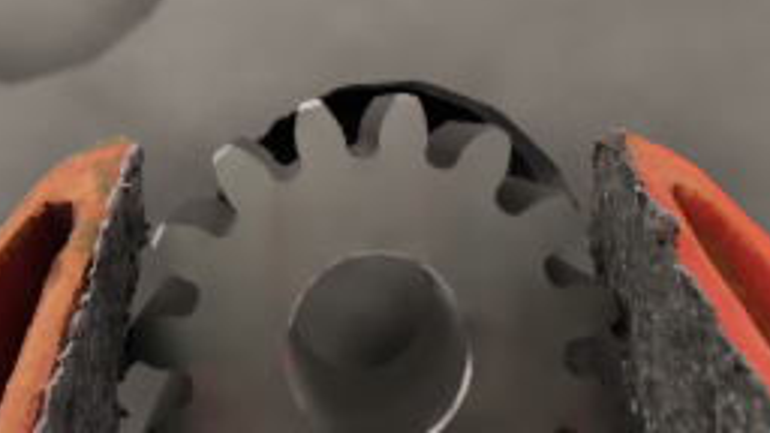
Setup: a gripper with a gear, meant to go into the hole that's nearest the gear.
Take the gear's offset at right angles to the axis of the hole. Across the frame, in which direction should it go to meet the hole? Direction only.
right

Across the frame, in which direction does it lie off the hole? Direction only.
left

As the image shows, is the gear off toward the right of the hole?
No
